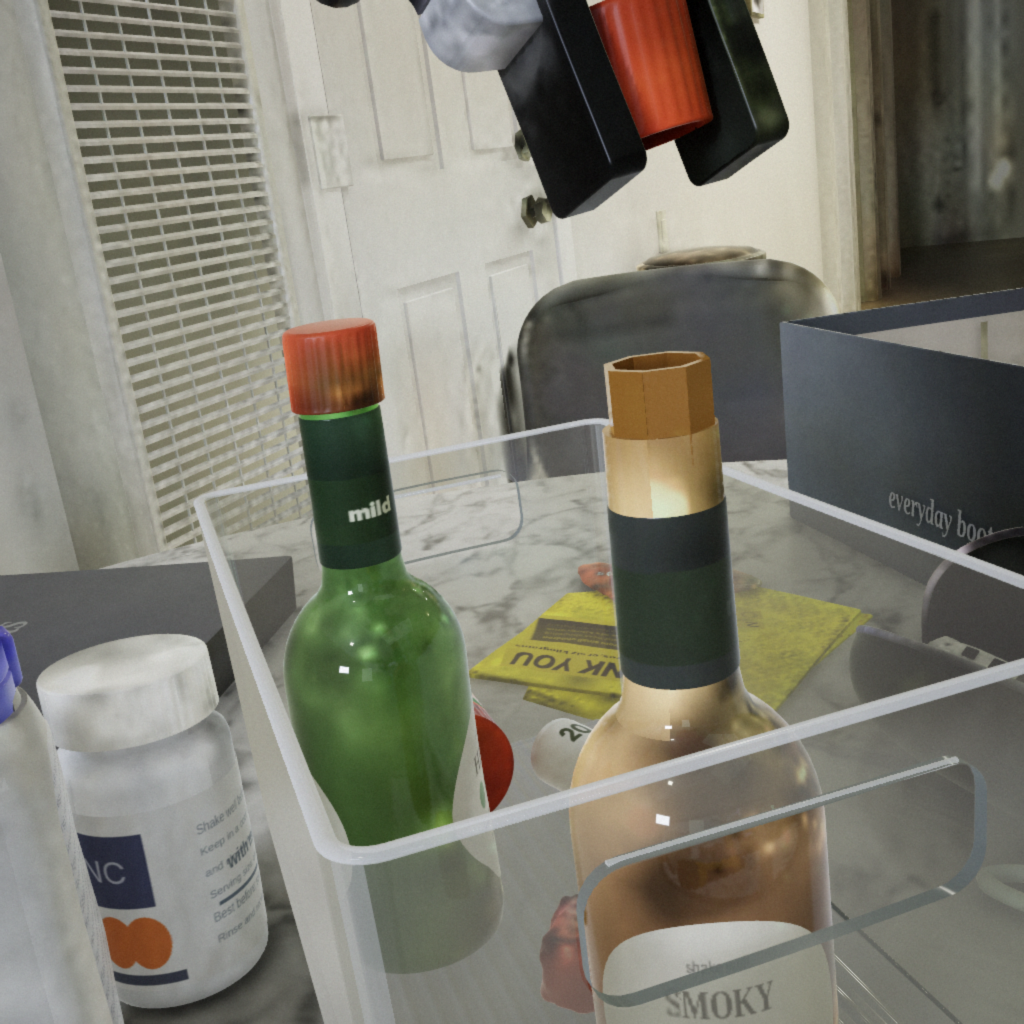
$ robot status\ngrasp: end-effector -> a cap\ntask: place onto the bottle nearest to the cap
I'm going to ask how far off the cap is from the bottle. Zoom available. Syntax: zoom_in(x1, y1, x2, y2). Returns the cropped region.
zoom_in(330, 0, 940, 610)
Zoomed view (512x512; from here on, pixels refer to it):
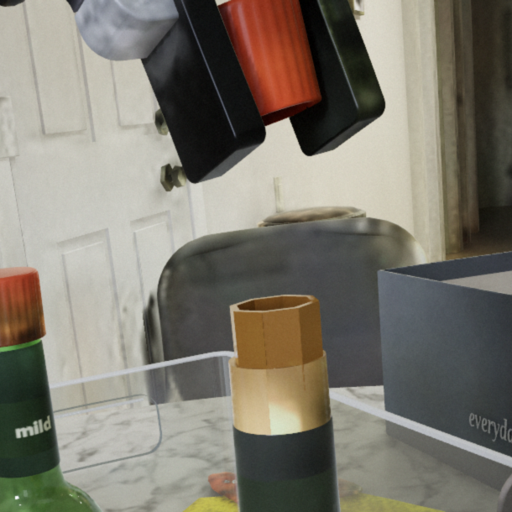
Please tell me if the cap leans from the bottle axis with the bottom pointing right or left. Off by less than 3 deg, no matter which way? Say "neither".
right
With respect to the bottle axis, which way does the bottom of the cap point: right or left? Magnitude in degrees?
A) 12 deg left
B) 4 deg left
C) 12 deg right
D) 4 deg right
C
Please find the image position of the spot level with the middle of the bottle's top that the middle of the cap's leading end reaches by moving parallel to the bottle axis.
(280, 300)
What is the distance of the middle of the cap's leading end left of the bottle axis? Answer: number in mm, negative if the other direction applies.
-1.4
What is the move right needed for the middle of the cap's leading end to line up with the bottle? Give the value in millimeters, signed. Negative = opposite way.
-1.4
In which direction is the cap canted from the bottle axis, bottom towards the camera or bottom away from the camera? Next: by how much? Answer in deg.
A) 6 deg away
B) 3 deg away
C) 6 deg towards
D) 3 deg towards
C
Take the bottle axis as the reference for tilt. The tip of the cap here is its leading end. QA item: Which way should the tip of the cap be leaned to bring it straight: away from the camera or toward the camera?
The tip should be leaned 6° away from the camera.
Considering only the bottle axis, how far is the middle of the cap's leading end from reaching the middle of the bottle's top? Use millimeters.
36.2 mm
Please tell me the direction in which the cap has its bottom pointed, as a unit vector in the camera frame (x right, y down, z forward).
[0.32, 0.94, 0.15]
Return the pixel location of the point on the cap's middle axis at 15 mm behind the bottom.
(242, 45)
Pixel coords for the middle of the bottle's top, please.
(273, 303)
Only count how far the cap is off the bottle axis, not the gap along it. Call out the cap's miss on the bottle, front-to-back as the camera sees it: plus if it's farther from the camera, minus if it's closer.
+2.2 mm
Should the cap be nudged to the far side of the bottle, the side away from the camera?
No
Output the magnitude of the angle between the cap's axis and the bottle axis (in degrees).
14
